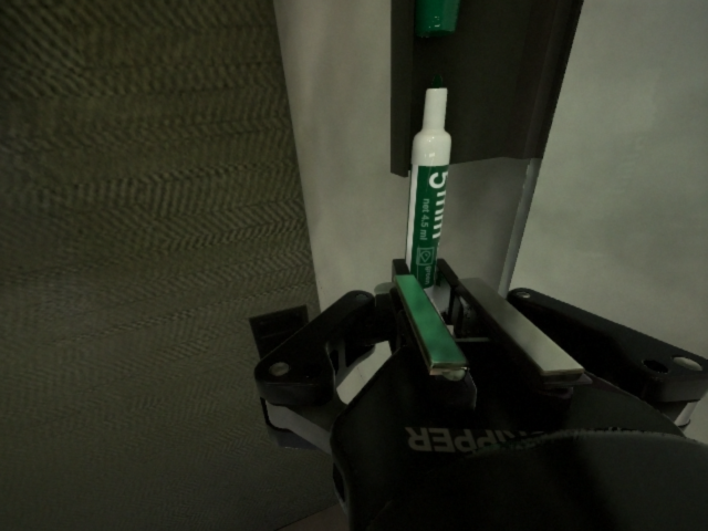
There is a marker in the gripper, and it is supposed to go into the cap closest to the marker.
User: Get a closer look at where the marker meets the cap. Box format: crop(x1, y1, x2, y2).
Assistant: crop(330, 0, 520, 190)
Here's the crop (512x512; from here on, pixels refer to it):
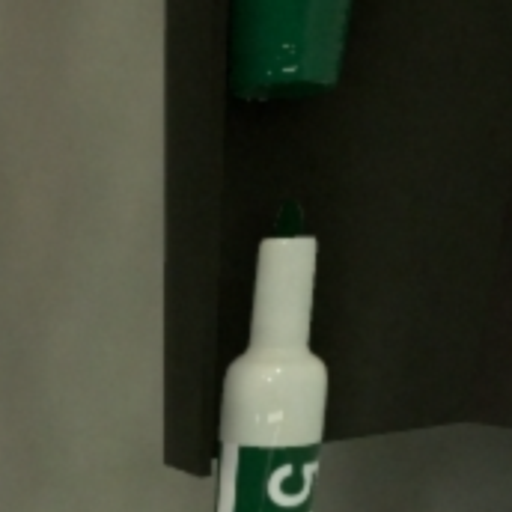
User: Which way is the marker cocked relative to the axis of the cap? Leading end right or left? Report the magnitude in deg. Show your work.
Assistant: Leading end at (291, 200)
30 mm back along its center line: (272, 407)
If it were straight, that would be at (270, 407)
The difference has a component of 1.7 px right
At about 5.95 px/mm, that's 1.7 / 5.95 = 0.3 mm
Its back end leans asin(0.3 / 30) = 1° that way, so its leading end points left
So: Left, 1°
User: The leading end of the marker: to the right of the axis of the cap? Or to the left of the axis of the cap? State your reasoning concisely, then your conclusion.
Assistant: Leading end at (291, 200), cap at (283, 90)
Gap along the axis ≈ 13.9 mm
Pushed straight in, it lands at (303, 85)
Its miss has a component of 20.3 px right
Scale that way ≈ 7.05 px/mm
Offset = 20.3 / 7.05 = 2.9 mm
So: Right
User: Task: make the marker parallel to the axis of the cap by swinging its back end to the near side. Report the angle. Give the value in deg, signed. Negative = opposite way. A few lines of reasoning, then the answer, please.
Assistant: If it were straight, the marker would be seen about 87° from end-on
It's seen about 86° from end-on
Its back end leans 87 - 86 = 1° to the near side, so its leading end points to the far side
So: -1
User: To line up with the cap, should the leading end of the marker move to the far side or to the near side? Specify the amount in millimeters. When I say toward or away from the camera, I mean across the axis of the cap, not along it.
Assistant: Hard to tell from this view: probably between 1.0 mm to the far side and 12.0 mm to the far side. I'd look again from closer, or from another side.
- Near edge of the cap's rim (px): (283, 82)
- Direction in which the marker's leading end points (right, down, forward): [-0.03, -0.88, -0.48]
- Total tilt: 2°
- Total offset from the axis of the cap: 4.1 mm
